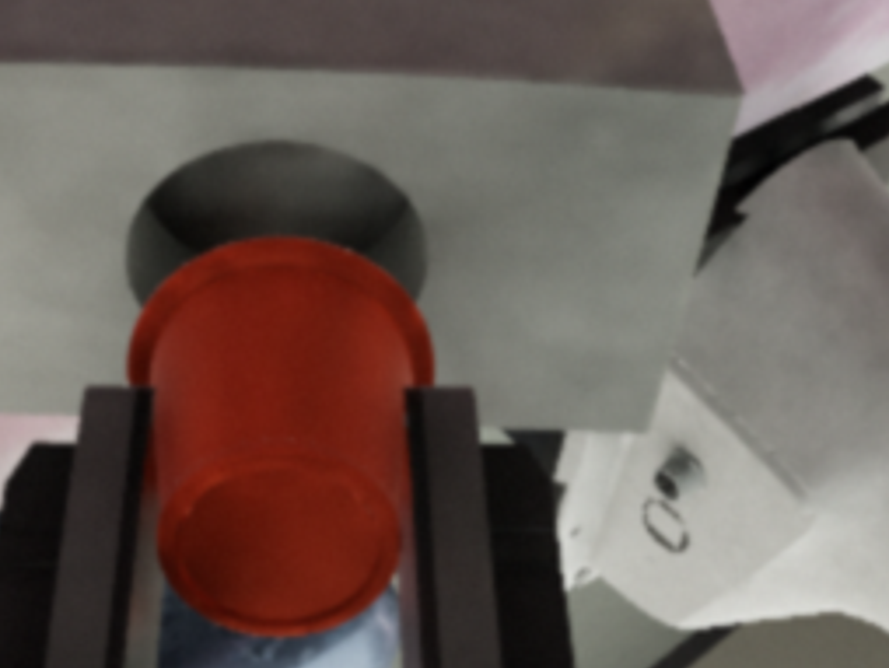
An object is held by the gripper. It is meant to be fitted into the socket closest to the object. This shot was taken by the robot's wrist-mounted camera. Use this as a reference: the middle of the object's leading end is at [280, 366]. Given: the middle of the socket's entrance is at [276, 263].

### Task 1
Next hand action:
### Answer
Tilt the object's rear end 10 degrees away from the viewer, pivoting on its leading end. Then guide it straight in.
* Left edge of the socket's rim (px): [125, 262]
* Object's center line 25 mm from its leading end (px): [279, 523]
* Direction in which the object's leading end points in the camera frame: [-0.03, -0.63, 0.78]
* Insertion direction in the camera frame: [-0.03, -0.76, 0.65]
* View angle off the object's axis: 34 degrees
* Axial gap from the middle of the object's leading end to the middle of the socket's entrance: 1.6 cm
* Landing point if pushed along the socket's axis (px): [281, 265]
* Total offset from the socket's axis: 0.1 cm
